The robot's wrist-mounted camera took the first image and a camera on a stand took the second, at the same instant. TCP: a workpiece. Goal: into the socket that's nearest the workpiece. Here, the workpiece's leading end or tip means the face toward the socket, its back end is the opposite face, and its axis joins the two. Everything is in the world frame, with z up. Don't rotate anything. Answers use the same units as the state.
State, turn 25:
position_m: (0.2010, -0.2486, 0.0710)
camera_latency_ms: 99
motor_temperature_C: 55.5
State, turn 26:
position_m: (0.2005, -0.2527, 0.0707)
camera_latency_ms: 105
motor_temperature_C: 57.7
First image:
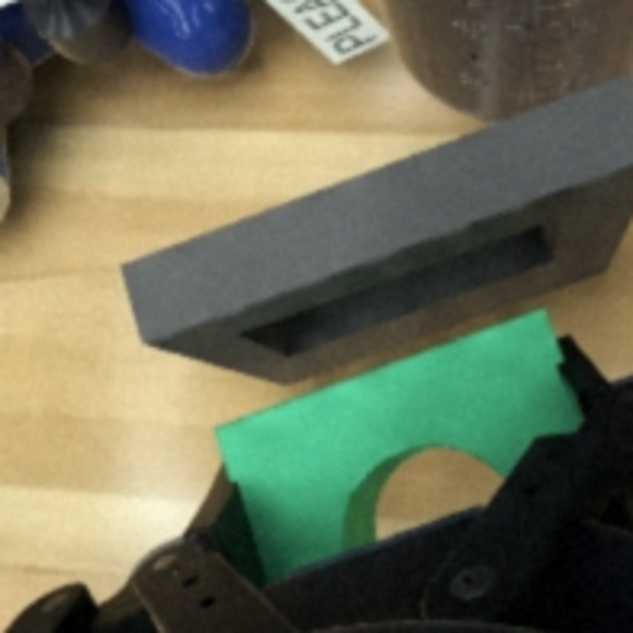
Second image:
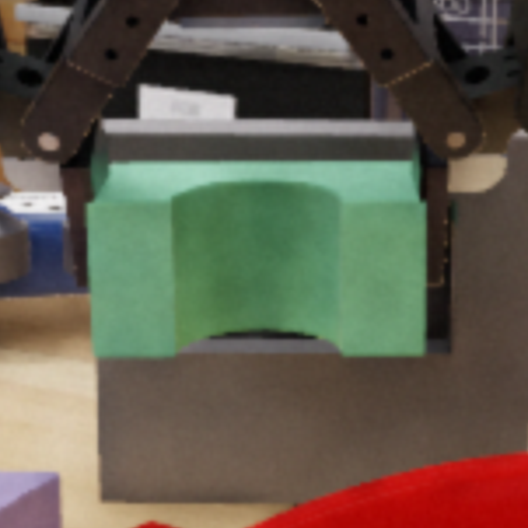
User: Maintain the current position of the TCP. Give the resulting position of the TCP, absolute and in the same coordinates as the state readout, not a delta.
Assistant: (0.2005, -0.2527, 0.0707)
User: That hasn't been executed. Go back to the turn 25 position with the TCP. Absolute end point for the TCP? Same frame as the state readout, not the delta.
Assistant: (0.2010, -0.2486, 0.0710)
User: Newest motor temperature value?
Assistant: 57.7 C
